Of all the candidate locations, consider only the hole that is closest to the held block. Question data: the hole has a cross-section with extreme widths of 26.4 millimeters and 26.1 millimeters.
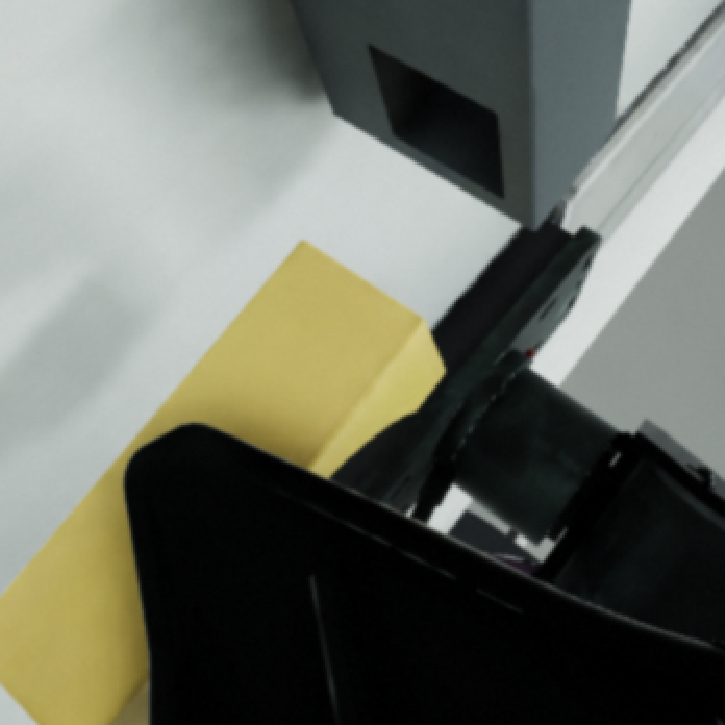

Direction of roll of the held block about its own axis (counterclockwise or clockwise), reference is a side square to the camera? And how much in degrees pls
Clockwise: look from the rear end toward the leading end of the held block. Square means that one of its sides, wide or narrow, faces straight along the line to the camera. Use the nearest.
Counterclockwise, 23°
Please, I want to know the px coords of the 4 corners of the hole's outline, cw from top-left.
(366, 42), (497, 113), (504, 200), (393, 135)
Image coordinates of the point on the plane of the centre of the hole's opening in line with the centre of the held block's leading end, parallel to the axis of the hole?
(490, 169)
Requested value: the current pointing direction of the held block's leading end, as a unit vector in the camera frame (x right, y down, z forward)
[0.60, -0.77, 0.21]
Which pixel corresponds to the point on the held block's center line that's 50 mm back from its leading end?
(179, 556)
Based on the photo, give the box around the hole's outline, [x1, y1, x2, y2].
[366, 42, 504, 200]
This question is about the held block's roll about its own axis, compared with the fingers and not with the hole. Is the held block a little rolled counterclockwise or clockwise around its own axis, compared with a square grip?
Clockwise
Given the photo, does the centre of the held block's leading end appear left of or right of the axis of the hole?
Right
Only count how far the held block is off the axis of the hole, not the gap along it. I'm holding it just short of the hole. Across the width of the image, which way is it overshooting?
To the right.
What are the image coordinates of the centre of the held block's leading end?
(378, 307)
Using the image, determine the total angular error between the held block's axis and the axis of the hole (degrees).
1°
